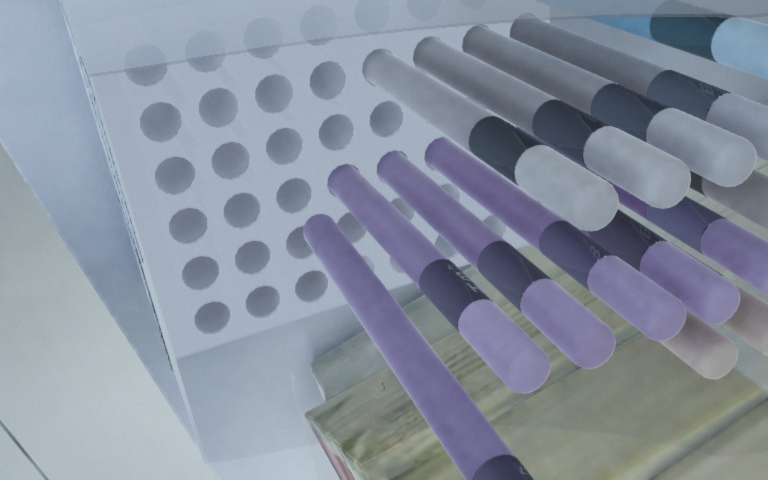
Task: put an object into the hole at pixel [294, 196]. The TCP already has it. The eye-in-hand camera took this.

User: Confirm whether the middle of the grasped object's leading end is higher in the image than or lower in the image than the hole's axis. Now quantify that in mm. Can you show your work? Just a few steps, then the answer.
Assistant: Leading end at x=317, y=227, hole at x=294, y=196
Gap along the axis ≈ 8.7 mm
Pushed straight in, it lands at x=307, y=214
Its miss has a component of 20.0 px down in the image
Scale that way ≈ 3.58 px/mm
Offset = 20.0 / 3.58 = 5.6 mm
Final answer: Lower, 5.6 mm
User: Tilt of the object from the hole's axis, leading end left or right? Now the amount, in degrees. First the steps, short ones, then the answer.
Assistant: Leading end at x=317, y=227
50 mm back along its center line: x=388, y=325
If it were straight, that would be at x=394, y=324
The difference has a component of 6.1 px left
At about 4.67 px/mm, that's 6.1 / 4.67 = 1.3 mm
Its tail end leans asin(1.3 / 50) = 1° that way, so its leading end points right
Final answer: Right, 1 degree
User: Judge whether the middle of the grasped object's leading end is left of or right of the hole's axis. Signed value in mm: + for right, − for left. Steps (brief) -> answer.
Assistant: Leading end at x=317, y=227, hole at x=294, y=196
Gap along the axis ≈ 8.7 mm
Pushed straight in, it lands at x=307, y=214
Its miss has a component of 12.0 px right
Scale that way ≈ 3.79 px/mm
Offset = 12.0 / 3.79 = 3.2 mm
Final answer: 3.2
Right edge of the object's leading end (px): x=334, y=225
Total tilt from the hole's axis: 1 degree
